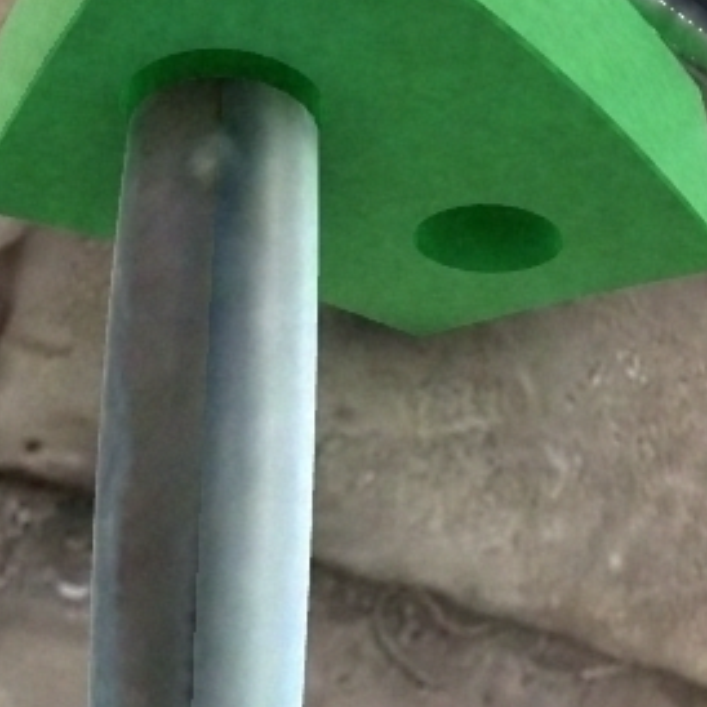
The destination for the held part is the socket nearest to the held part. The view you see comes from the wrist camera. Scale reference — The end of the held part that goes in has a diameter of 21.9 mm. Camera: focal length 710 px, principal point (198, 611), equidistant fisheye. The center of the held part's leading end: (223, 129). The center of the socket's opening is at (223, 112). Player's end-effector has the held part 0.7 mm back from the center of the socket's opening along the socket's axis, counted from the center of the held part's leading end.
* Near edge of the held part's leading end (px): (226, 72)
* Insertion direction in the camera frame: [0.05, -1.00, -0.06]
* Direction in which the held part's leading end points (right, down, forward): [0.04, -1.00, -0.05]
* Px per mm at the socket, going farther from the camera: 5.0
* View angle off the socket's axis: 53°
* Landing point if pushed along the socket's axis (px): (223, 125)
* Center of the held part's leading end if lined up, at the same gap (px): (223, 116)
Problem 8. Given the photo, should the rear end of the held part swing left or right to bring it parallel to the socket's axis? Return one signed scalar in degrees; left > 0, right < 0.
1
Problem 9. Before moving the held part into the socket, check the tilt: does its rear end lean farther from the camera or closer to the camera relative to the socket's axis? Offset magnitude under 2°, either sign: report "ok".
ok
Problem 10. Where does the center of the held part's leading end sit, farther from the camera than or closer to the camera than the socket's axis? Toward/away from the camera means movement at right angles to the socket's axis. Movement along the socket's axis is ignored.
Farther
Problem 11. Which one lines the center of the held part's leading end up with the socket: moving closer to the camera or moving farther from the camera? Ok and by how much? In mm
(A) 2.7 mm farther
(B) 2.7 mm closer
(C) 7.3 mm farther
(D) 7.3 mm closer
B
